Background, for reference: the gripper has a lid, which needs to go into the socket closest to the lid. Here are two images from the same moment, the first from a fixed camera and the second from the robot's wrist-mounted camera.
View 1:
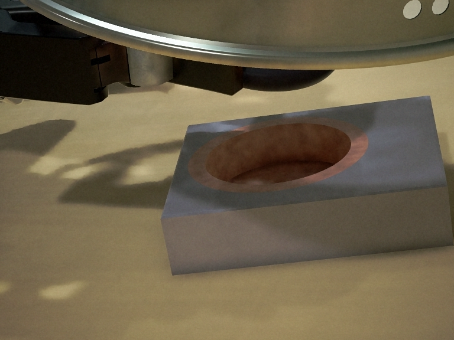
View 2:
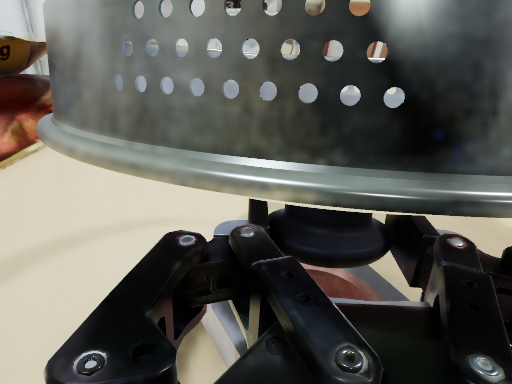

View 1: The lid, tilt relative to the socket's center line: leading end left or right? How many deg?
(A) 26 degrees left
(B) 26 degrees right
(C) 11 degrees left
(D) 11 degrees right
C

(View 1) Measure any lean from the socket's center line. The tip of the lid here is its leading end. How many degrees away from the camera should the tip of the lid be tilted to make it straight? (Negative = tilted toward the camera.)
-8°

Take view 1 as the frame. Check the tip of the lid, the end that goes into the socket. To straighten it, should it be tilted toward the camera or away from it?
Toward the camera

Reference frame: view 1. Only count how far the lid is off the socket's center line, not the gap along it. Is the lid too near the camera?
Yes

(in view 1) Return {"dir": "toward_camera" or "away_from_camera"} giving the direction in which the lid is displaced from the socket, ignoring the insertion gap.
{"dir": "toward_camera"}

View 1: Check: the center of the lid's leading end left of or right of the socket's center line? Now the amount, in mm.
right, 2 mm
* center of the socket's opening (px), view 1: x=277, y=152
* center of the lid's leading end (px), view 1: x=268, y=65
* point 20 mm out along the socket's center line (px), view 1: x=269, y=105
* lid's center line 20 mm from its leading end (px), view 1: x=271, y=17
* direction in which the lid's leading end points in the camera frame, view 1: [-0.04, 0.85, 0.52]
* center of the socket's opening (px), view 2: x=314, y=310
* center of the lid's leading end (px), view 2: x=324, y=245
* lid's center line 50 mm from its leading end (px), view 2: x=335, y=128
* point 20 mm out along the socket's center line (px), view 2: x=319, y=278
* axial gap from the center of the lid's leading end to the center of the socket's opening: 37 mm
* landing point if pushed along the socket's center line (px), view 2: x=314, y=306
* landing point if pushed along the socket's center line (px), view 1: x=282, y=153

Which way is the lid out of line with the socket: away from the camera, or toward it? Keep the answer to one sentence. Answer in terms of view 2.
It is out of line away from the camera.

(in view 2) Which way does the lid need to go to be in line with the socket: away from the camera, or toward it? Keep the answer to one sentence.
It needs to go toward the camera.
